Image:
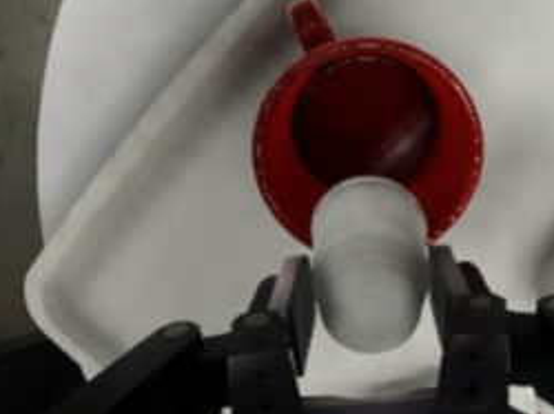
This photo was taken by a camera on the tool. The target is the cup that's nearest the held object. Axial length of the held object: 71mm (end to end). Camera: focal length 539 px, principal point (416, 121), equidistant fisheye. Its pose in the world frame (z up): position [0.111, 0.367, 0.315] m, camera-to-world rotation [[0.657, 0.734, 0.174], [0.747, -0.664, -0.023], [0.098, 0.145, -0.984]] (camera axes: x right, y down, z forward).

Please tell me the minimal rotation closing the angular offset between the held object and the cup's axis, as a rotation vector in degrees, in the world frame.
[0, 0, 0]
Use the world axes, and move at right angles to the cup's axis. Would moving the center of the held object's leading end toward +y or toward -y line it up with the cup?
+y
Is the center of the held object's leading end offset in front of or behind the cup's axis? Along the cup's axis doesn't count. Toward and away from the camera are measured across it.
Behind
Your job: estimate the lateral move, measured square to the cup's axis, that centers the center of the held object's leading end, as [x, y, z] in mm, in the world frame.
[-21.8, 20.0, 0.0]
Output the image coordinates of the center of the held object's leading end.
(368, 230)
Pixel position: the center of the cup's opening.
(368, 156)
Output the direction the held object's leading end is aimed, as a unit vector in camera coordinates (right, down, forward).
[-0.09, -0.15, 0.98]
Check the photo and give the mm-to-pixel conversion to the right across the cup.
2.6
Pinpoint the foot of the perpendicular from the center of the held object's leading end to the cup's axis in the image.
(368, 157)
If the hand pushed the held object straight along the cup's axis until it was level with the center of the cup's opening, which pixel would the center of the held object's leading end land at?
(368, 229)
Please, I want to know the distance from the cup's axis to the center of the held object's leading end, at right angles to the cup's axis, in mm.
30 mm
